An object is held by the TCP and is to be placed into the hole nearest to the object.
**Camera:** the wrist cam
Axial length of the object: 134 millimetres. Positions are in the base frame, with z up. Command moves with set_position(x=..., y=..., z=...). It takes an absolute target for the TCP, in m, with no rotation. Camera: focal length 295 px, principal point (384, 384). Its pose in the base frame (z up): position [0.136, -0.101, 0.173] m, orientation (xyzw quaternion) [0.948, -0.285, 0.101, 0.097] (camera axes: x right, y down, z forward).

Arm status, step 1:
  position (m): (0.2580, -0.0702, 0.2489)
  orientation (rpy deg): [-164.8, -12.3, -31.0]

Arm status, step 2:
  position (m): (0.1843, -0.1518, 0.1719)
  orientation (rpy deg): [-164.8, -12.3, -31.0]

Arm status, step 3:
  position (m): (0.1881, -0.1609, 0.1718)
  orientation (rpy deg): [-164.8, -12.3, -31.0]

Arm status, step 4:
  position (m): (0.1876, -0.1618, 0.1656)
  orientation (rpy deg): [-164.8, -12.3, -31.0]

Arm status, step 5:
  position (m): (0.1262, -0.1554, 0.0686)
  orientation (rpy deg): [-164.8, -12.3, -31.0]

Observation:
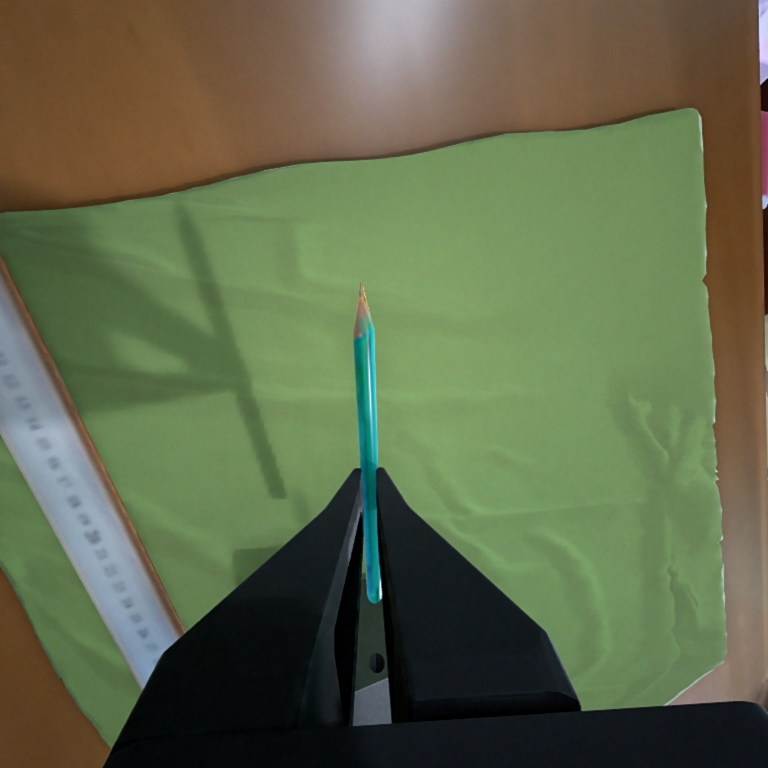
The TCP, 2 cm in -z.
set_position(x=0.1262, y=-0.1554, z=0.0486)
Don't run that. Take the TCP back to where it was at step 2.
set_position(x=0.1843, y=-0.1518, z=0.1719)
